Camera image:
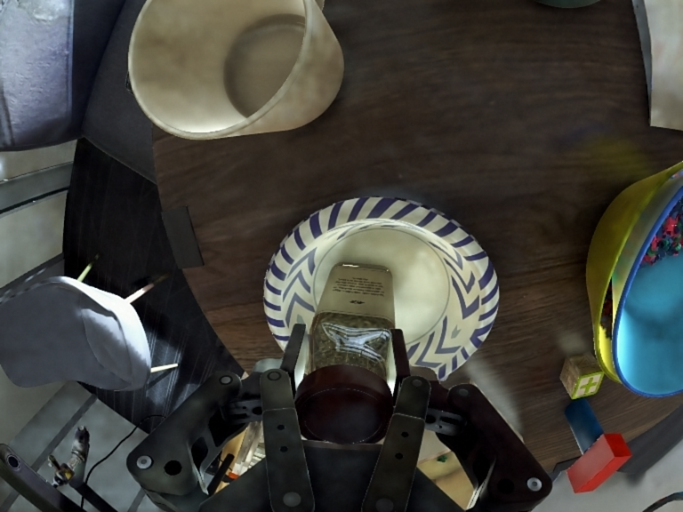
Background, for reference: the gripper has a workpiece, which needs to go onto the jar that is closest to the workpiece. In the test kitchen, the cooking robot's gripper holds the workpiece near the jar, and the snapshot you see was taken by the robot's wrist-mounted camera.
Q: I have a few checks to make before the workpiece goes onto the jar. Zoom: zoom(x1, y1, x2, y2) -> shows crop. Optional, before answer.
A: zoom(270, 290, 430, 450)
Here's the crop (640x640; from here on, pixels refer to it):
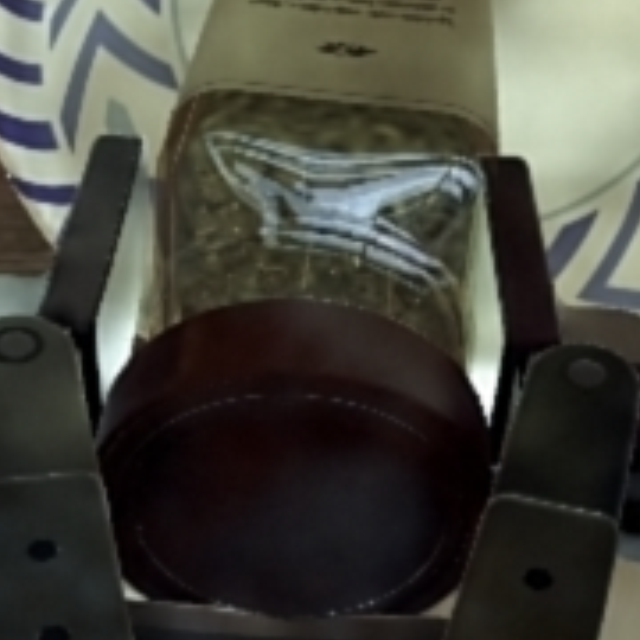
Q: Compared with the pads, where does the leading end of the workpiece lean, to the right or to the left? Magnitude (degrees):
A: 0°
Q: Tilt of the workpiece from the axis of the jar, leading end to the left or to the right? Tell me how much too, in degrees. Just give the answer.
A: 4° left
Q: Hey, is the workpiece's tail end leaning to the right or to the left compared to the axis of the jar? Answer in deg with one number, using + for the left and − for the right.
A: -4
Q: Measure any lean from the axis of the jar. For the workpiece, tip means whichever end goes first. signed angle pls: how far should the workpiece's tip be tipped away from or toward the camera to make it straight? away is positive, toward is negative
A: -4°
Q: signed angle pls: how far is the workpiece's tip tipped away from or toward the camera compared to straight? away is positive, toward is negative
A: +4°
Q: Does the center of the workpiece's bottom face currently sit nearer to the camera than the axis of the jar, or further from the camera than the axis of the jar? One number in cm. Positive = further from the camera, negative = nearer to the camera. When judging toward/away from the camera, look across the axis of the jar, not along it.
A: 0.0
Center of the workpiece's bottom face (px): (293, 445)
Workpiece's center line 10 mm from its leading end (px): (289, 509)
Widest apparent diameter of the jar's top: 324 px
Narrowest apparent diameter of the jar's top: 219 px
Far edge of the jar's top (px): (281, 508)
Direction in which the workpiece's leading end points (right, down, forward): [0.05, -0.32, 0.95]
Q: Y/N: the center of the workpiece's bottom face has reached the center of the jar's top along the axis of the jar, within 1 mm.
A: No
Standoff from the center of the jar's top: 0.6 cm
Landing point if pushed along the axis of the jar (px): (300, 406)
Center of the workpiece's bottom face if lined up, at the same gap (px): (291, 447)
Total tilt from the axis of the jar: 5°
